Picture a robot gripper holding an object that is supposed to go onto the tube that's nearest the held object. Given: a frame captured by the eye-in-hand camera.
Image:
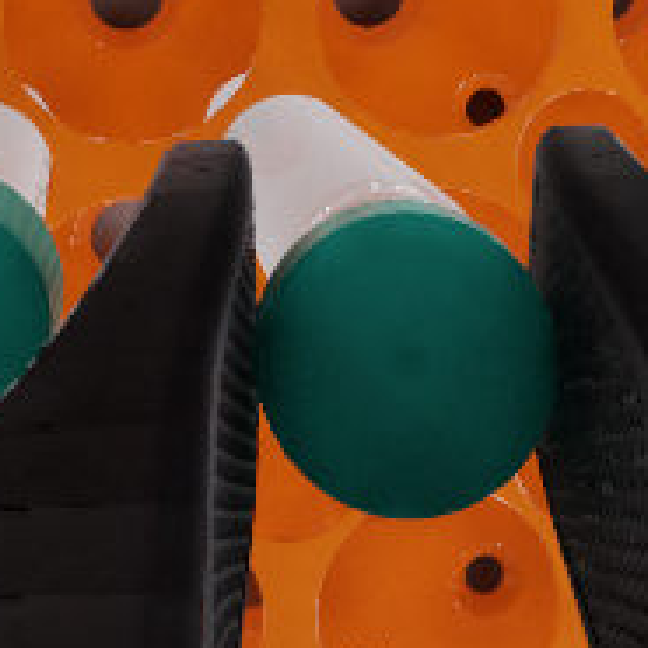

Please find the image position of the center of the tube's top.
[386, 281]
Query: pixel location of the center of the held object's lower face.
[399, 348]
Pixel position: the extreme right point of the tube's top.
[490, 278]
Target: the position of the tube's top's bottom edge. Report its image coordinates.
[386, 386]
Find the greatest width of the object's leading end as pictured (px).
302 px
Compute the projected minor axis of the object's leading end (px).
293 px
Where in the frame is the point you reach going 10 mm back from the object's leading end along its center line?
[407, 362]
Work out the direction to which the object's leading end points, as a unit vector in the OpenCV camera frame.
[0.00, 0.14, 0.99]
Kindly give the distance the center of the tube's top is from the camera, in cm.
12.4 cm
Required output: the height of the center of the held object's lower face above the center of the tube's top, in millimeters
9.5 mm
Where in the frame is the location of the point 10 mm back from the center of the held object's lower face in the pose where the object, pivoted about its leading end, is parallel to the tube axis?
[428, 390]
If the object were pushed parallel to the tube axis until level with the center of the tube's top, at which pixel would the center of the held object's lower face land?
[376, 314]
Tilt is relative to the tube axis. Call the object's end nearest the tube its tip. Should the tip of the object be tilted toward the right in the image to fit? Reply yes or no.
no
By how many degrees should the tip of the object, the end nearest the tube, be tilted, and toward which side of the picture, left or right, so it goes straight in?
7.7° to the left
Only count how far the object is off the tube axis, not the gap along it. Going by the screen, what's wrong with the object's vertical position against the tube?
It's low
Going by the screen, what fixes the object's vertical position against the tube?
Bring it higher
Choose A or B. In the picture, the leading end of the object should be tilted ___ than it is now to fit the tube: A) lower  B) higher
B
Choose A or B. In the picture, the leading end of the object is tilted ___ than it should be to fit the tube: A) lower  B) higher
A
